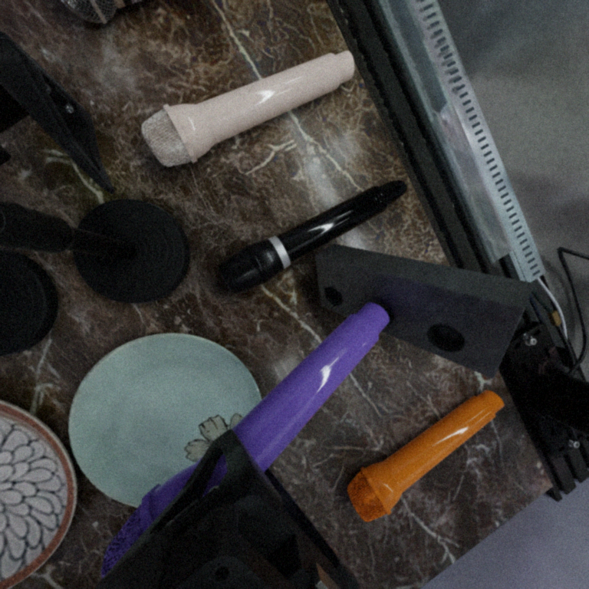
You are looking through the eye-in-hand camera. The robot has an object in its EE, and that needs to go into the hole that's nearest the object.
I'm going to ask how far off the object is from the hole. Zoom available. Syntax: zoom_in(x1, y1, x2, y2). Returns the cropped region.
zoom_in(310, 270, 430, 390)
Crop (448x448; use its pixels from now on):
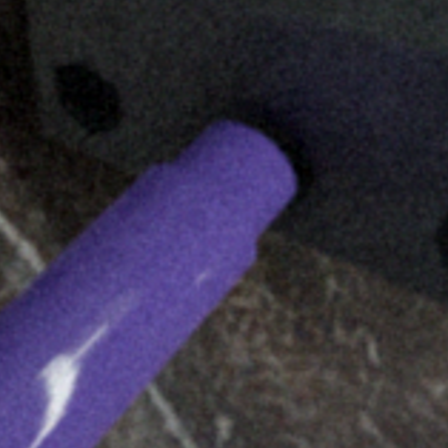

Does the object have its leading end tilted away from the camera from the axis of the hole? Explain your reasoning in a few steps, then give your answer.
If it were straight, the object would be seen about 46° from end-on
It's seen about 58° from end-on
Its back end leans 58 - 46 = 12° away from the camera, so its leading end points towards the camera
Answer: no

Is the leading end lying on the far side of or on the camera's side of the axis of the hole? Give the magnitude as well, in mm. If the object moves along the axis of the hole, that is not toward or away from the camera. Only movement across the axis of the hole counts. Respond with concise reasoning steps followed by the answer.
Leading end at [251, 160], hole at [261, 163]
Gap along the axis ≈ 5.9 mm
Pushed straight in, it lands at [263, 147]
Its miss has a component of 12.7 px towards the camera
Scale that way ≈ 2.91 px/mm
Offset = 12.7 / 2.91 = 4.4 mm
Answer: 4.4 mm to the camera's side

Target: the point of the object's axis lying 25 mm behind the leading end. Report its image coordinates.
[187, 227]

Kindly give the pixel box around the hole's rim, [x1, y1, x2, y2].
[214, 118, 312, 208]

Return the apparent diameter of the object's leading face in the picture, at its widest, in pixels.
109

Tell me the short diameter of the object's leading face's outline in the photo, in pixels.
57

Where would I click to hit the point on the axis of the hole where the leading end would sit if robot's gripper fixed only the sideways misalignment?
[249, 175]

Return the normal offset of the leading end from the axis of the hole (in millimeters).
4.9
